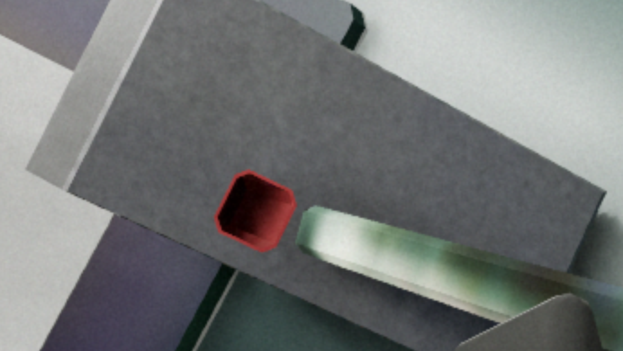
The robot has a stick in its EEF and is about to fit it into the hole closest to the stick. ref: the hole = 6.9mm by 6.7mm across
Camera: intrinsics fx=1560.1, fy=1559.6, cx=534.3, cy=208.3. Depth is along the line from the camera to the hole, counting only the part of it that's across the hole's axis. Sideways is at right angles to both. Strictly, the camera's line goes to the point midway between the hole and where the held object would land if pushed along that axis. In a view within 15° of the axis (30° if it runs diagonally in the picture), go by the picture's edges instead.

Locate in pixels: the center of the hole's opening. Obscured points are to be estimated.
(255, 211)
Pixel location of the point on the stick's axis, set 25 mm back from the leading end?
(418, 262)
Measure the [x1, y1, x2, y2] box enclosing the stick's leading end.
[293, 203, 352, 262]
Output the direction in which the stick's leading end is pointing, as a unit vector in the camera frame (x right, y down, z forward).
[-0.46, -0.09, 0.88]
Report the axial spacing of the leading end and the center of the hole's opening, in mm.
7.8
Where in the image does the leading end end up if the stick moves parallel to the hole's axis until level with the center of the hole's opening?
(298, 223)
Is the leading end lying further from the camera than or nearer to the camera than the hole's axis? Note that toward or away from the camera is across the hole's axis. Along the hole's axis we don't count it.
further
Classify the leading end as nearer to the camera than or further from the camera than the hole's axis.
further
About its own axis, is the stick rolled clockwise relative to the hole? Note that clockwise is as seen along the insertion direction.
no
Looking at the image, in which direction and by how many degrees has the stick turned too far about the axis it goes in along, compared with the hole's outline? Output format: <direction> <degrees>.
counterclockwise 11
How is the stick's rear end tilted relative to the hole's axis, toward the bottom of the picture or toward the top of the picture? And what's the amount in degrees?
1° up
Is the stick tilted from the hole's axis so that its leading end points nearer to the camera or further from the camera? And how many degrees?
0°
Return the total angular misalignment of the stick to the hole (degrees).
1
